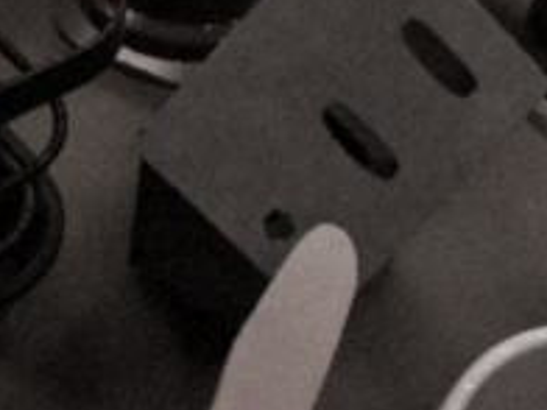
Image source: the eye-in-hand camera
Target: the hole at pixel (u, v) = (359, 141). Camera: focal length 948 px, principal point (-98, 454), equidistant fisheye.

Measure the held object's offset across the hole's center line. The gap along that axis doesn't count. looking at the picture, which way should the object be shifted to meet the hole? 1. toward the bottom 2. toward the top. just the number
2

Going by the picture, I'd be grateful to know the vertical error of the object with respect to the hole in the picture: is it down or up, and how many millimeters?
Down, 18.3 mm

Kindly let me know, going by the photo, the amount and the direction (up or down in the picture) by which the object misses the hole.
Down, 18.3 mm

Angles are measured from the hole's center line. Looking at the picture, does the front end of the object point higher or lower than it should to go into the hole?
higher

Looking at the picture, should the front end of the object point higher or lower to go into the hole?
lower

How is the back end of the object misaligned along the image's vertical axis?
Tilted down

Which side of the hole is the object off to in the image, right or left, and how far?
Left, 4.0 mm

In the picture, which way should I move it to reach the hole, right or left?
right

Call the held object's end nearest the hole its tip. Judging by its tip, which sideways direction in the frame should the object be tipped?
Left
